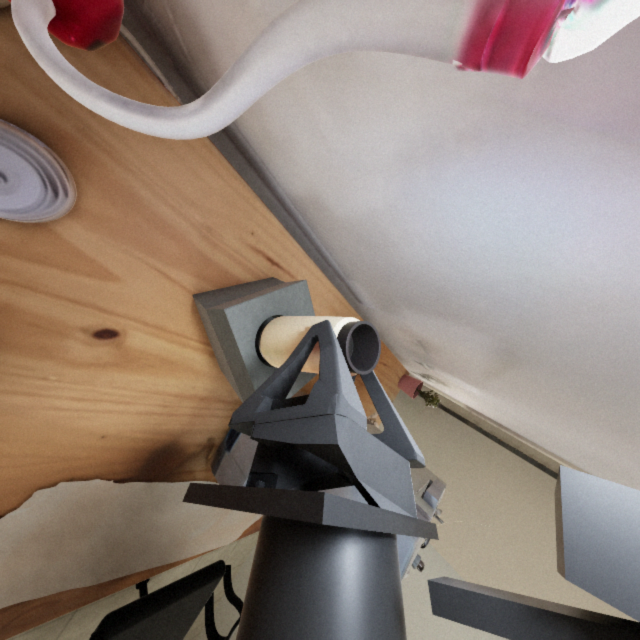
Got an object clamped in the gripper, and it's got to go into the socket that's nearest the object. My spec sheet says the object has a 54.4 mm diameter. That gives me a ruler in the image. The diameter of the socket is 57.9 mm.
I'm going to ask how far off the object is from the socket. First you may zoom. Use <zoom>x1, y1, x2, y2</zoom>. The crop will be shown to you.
<zoom>230, 240, 430, 440</zoom>
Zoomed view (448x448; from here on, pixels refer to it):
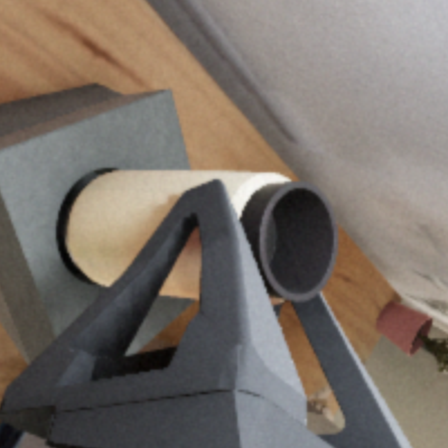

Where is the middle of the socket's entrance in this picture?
x=108, y=226

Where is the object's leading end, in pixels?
x=116, y=228

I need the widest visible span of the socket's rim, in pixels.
119 px

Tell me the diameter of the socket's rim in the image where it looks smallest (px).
93 px

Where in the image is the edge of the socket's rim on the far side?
x=150, y=232

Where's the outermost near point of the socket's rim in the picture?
x=57, y=218

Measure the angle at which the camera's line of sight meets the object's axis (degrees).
28°

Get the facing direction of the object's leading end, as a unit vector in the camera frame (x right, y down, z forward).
[-0.62, 0.05, 0.78]

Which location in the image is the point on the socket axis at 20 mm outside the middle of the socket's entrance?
x=134, y=230

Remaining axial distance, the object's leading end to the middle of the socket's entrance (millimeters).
9 mm

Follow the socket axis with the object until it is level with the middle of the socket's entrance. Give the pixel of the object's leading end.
x=105, y=226

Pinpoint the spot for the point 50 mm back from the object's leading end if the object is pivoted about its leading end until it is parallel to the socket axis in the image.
x=193, y=239

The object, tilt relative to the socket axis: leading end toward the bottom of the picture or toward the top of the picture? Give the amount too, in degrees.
down, 2°

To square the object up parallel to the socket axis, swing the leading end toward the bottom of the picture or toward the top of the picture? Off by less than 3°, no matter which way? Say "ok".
ok

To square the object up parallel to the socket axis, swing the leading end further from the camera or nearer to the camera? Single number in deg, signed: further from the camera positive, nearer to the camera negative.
-11

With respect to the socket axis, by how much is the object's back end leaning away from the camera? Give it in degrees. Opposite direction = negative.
-11
